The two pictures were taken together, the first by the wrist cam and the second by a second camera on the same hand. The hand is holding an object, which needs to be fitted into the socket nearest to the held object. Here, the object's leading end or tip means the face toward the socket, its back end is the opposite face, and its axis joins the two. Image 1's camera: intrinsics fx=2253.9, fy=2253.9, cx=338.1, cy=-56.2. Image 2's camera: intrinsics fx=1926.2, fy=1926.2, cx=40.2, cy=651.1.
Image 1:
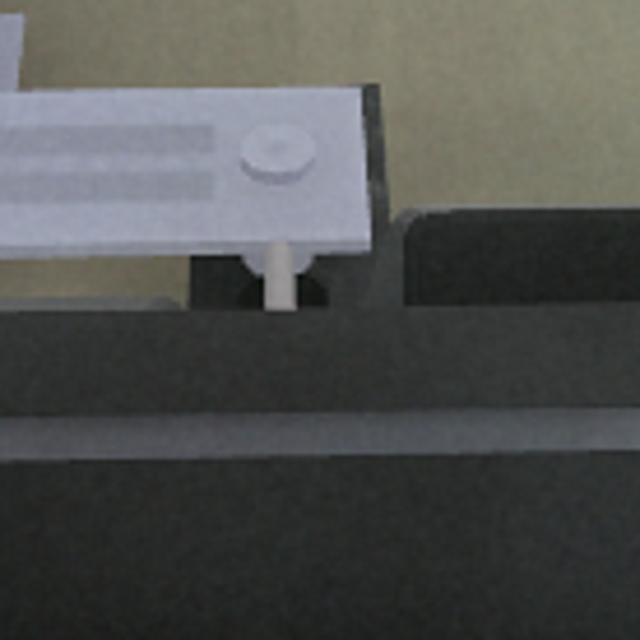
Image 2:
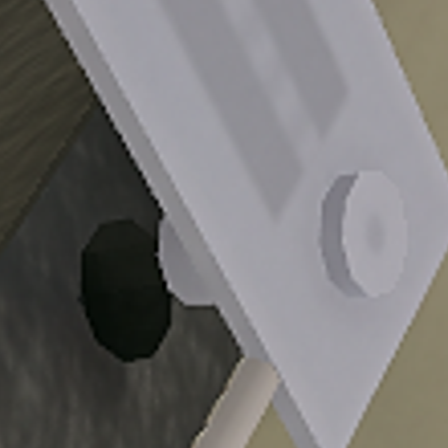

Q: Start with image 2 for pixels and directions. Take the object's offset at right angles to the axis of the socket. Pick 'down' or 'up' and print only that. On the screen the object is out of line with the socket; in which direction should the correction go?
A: down
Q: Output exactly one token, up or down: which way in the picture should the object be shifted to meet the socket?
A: down
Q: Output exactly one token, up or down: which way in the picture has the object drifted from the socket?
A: up
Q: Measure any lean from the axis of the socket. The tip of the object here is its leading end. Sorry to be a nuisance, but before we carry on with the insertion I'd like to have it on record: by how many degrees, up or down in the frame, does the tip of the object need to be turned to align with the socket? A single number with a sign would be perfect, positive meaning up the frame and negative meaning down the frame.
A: -4°
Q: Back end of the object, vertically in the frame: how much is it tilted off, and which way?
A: 4°, down
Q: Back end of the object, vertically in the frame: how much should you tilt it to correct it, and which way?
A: 4°, up
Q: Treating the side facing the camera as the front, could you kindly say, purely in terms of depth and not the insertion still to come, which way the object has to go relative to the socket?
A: Toward the front
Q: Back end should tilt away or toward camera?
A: toward
